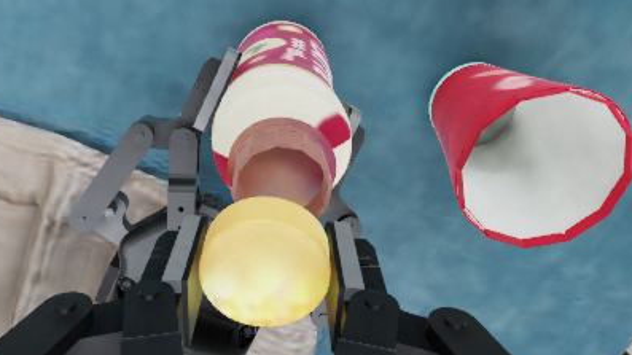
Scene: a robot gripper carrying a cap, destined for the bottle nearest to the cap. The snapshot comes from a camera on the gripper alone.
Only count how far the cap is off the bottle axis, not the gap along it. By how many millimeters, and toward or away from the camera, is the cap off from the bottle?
13 mm away from the camera.
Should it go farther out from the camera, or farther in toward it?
Farther in toward the camera, 13 mm.
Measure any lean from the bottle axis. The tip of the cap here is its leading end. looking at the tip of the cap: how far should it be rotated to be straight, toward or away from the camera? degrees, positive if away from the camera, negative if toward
+3°
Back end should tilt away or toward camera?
toward
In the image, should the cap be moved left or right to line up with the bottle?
Right
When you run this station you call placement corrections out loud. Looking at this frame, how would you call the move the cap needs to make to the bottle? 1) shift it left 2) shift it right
2
